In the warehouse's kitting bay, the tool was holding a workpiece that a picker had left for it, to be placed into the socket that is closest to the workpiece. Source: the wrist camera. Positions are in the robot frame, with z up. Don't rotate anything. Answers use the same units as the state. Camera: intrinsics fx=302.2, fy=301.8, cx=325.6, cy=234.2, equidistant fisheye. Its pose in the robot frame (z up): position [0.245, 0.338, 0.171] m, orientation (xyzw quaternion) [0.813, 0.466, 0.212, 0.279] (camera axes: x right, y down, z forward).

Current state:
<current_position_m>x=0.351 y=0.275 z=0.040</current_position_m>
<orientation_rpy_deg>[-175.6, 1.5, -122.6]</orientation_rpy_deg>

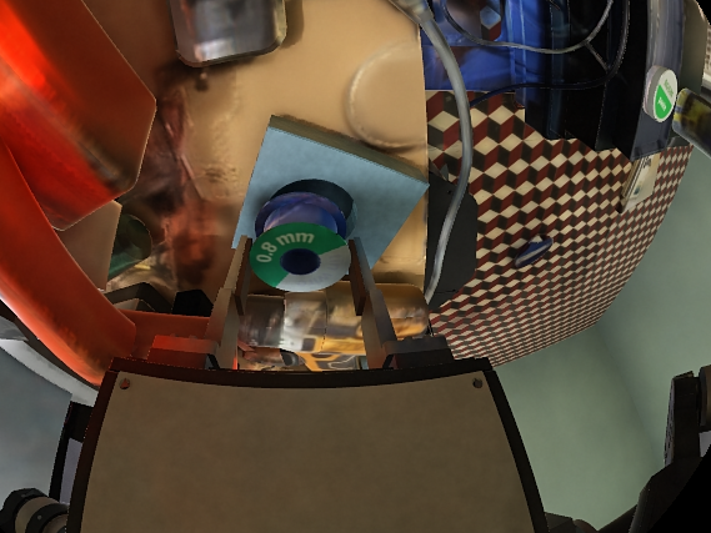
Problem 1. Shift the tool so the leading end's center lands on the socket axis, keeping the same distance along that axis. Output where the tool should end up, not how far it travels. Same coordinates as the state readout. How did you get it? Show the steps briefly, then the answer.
Now at x=0.351 y=0.275 z=0.040
Move by x=0.001 y=0.007 z=0.000
x: 0.351 + 0.001 = 0.352
y: 0.275 + 0.007 = 0.282
z: 0.040 + 0.000 = 0.040
Answer: x=0.352 y=0.282 z=0.040
